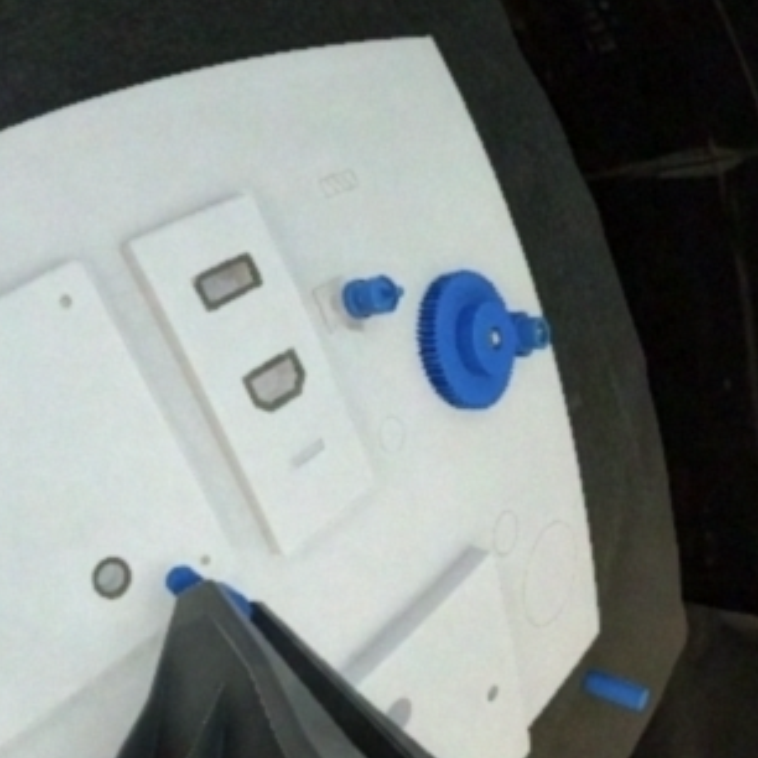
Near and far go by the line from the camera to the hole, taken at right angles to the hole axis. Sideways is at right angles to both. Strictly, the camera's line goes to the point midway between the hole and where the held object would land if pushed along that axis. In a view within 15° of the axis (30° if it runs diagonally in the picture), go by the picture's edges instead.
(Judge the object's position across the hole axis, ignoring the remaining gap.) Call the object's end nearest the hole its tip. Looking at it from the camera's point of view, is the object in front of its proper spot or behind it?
behind
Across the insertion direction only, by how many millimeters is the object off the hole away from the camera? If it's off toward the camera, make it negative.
+5.3 mm
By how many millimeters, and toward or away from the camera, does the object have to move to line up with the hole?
5.3 mm toward the camera.
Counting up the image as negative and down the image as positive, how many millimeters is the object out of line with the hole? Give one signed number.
-9.1 mm
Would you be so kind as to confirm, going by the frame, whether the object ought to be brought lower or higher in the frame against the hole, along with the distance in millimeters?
Lower, 9.1 mm
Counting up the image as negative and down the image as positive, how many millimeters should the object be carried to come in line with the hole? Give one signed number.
+9.1 mm
